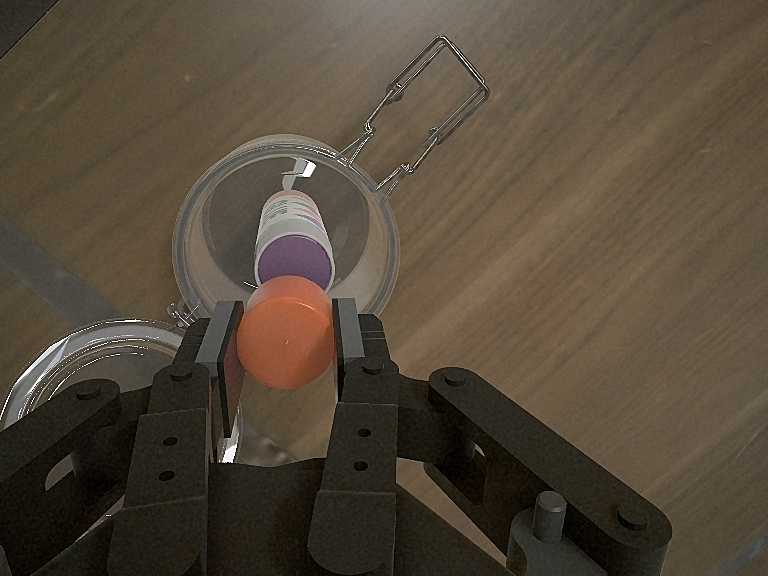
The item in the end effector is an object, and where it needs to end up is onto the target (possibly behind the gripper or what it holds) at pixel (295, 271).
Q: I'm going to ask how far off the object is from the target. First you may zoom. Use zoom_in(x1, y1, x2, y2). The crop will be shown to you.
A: zoom_in(140, 150, 410, 420)
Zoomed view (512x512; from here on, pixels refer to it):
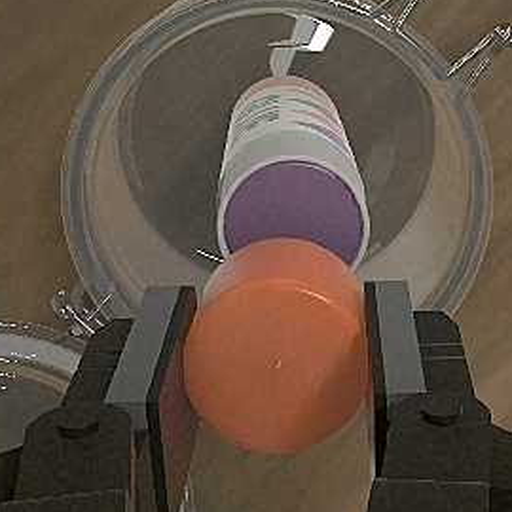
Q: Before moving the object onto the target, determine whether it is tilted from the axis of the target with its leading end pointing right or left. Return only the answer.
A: right
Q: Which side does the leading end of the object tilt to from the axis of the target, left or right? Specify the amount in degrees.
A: 3 degrees right
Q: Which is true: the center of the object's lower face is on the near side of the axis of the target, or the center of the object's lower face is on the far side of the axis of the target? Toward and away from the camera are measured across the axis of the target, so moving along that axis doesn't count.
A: far side
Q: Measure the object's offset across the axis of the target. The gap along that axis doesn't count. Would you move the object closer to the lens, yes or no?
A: Yes
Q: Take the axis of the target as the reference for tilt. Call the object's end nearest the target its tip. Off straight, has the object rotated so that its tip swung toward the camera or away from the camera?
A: Away from the camera
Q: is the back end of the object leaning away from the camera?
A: no
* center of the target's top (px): (294, 229)
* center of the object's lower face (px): (284, 318)
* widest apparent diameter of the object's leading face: 169 px
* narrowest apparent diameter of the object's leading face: 159 px
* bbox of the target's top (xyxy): [216, 155, 369, 301]
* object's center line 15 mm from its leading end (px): (279, 347)
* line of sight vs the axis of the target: 15 degrees
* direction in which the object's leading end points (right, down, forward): [-0.10, -0.24, 0.96]
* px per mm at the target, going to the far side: 5.9
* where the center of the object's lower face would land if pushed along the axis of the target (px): (283, 306)
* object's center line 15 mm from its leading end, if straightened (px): (285, 351)
